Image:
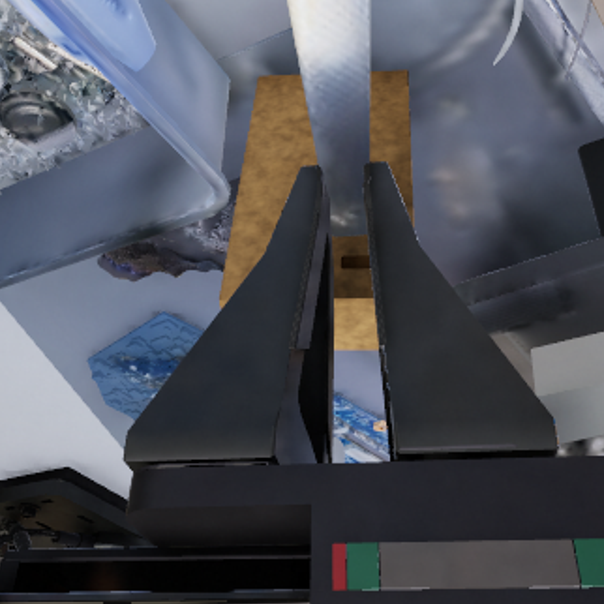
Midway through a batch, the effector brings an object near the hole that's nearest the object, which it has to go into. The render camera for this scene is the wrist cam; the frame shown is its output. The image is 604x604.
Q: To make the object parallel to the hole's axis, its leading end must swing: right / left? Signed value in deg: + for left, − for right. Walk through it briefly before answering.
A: Leading end at (350, 233)
50 mm back along its center line: (338, 81)
If it were straight, that would be at (335, 66)
The difference has a component of 2.1 px right
At about 5.23 px/mm, that's 2.1 / 5.23 = 0.4 mm
Its back end leans asin(0.4 / 50) = 0° that way
=> 0
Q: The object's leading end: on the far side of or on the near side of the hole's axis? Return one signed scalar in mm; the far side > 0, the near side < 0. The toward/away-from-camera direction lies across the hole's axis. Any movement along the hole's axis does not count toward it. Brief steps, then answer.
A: Leading end at (350, 233), hole at (365, 262)
Gap along the axis ≈ 13.7 mm
Pushed straight in, it lands at (354, 268)
Its miss has a component of 5.4 px to the near side
Scale that way ≈ 3.08 px/mm
Offset = 5.4 / 3.08 = 1.8 mm
=> -1.8
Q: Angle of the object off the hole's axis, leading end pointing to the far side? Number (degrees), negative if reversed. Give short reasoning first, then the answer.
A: If it were straight, the object would be seen about 41° from end-on
It's seen about 35° from end-on
Its back end leans 41 - 35 = 6° to the near side, so its leading end points to the far side
=> 6
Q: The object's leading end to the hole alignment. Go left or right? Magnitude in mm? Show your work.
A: Leading end at (350, 233), hole at (365, 262)
Gap along the axis ≈ 13.7 mm
Pushed straight in, it lands at (354, 268)
Its miss has a component of 11.4 px left
Scale that way ≈ 3.9 px/mm
Offset = 11.4 / 3.9 = 2.9 mm
=> right, 2.9 mm
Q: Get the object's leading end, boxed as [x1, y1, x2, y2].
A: [331, 229, 370, 238]
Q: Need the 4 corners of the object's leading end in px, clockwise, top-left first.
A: (331, 231), (370, 229), (370, 236), (331, 238)
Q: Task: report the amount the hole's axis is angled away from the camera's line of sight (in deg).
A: 38°
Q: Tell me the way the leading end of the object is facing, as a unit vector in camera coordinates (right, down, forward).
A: [0.09, 0.60, 0.79]
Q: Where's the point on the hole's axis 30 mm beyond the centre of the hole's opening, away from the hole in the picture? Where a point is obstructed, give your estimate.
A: (358, 180)
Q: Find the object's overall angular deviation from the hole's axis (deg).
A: 5°
